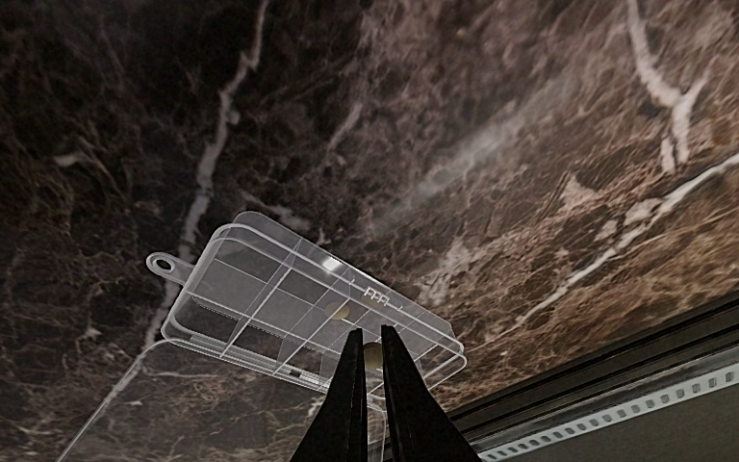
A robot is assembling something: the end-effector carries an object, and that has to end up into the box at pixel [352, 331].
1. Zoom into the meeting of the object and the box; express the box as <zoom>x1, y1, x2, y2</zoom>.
<zoom>270, 230, 480, 440</zoom>
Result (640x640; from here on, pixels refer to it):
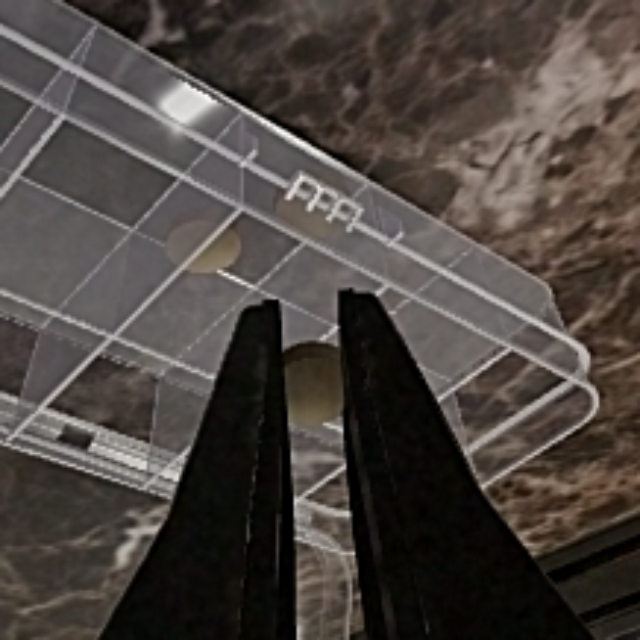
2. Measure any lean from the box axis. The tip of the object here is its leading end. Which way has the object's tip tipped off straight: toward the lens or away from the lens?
Away from the lens, by 12°.
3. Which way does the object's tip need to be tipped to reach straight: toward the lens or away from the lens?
Toward the lens, by 12°.
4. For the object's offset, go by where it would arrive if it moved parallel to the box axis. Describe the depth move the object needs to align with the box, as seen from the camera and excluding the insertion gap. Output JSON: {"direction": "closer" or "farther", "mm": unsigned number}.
{"direction": "closer", "mm": 9.9}
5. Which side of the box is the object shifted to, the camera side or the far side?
The far side, 9.9 mm.
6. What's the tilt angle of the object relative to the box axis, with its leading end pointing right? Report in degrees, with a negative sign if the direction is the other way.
1
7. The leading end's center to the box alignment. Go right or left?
Left
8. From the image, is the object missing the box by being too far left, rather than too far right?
No
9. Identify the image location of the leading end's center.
(311, 366)
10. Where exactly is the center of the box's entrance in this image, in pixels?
(249, 310)
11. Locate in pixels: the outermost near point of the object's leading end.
(310, 332)
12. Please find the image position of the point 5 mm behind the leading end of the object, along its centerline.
(313, 395)
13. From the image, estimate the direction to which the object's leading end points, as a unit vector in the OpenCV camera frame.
[-0.04, -0.30, 0.95]
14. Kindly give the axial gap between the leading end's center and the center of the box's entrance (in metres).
0.0024 m
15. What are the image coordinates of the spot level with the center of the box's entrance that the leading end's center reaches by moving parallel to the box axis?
(310, 351)
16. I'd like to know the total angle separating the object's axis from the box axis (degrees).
12°
